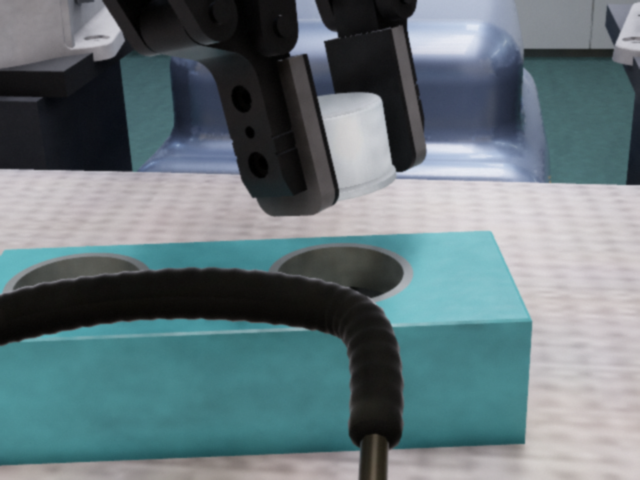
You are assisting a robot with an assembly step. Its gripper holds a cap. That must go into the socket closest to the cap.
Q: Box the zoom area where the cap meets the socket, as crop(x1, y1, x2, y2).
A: crop(150, 110, 430, 390)
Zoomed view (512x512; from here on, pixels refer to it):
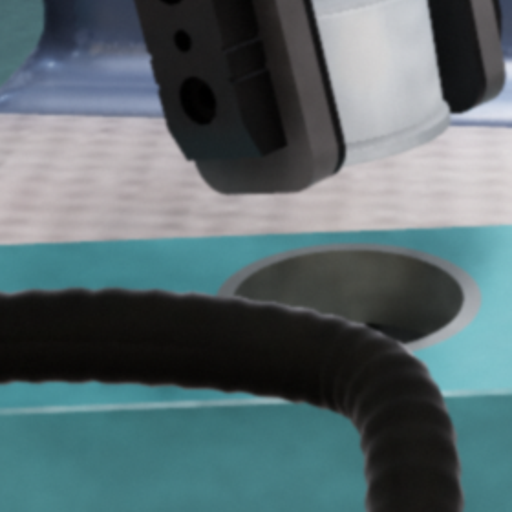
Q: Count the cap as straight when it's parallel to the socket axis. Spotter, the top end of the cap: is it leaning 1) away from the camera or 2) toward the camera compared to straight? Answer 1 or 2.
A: 1
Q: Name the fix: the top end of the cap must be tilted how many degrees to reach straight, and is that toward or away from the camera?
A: 7 degrees toward the camera
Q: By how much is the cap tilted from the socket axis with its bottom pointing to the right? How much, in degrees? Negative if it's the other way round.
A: +7
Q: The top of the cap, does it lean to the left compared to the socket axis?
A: yes
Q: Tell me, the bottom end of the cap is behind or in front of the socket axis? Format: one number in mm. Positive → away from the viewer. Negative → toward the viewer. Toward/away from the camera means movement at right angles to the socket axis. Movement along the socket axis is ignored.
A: -0.9
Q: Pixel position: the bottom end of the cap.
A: (333, 138)
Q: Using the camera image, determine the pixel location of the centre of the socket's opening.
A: (347, 297)
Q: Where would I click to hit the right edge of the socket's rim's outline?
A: (463, 294)
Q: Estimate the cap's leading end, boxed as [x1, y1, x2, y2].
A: [216, 106, 450, 174]
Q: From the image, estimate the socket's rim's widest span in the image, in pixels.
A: 231
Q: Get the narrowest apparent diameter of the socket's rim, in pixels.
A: 101
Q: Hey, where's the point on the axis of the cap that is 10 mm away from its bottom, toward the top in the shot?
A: (322, 71)
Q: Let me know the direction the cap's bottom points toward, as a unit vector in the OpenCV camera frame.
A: [0.16, 0.94, 0.29]
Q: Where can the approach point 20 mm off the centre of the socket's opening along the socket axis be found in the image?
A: (344, 174)
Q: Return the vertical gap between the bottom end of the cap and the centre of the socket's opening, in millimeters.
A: 26.0
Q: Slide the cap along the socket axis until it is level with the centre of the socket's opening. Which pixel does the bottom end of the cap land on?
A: (338, 300)
